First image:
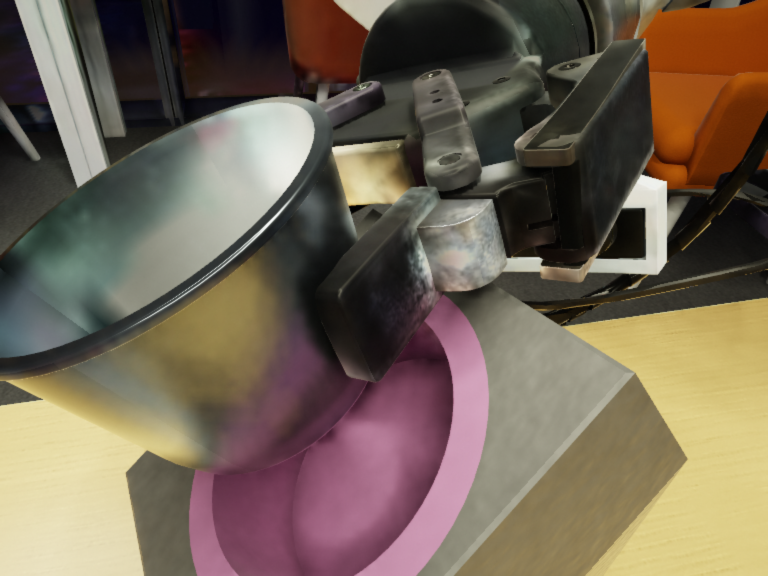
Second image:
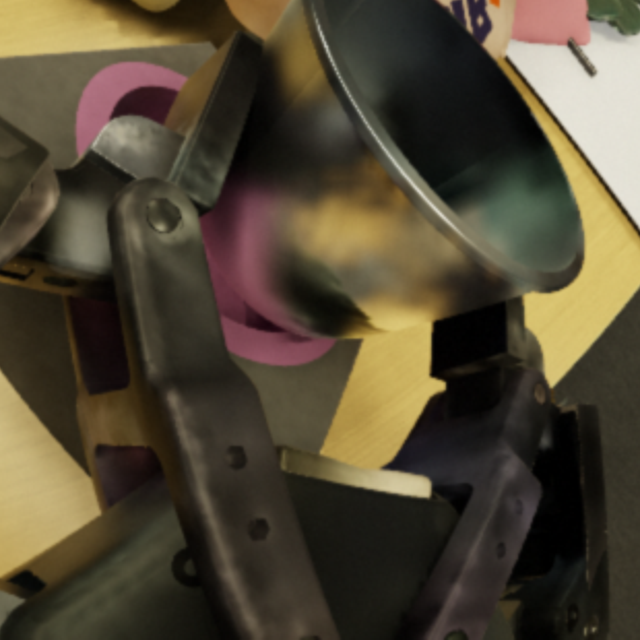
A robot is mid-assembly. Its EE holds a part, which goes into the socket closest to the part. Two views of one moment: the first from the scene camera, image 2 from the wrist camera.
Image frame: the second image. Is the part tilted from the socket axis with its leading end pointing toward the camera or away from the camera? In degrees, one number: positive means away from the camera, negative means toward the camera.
13.4
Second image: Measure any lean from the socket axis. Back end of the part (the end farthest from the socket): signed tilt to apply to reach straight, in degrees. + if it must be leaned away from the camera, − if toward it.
13.4°
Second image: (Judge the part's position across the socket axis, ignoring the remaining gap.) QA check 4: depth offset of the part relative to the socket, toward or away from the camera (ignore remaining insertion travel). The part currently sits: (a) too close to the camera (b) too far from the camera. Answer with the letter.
a
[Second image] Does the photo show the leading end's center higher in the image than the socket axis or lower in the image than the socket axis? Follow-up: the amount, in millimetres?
Lower, 14.8 mm
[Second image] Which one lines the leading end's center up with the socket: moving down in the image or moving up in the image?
Up
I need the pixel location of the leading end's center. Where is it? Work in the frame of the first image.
(276, 372)
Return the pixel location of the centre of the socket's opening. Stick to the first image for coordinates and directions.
(321, 429)
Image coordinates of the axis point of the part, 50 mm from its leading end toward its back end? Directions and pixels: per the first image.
(150, 216)
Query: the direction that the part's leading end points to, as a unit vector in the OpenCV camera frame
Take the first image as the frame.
[0.38, 0.70, 0.60]
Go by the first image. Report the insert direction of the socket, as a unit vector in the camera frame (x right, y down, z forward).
[0.56, 0.55, 0.62]
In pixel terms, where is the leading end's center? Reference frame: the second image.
(293, 227)
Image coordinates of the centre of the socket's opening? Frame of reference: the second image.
(227, 200)
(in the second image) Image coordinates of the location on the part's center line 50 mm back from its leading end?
(458, 106)
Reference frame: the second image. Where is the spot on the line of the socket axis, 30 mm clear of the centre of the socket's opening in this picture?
(317, 128)
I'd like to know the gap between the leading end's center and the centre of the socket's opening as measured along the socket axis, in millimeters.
10.4 mm
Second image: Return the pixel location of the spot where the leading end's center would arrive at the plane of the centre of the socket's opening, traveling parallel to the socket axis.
(262, 249)
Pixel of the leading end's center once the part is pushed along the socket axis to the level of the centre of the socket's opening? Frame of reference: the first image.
(303, 390)
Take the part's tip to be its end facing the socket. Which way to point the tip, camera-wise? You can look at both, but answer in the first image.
Toward the camera.
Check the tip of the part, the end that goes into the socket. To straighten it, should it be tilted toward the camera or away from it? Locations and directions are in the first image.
Toward the camera
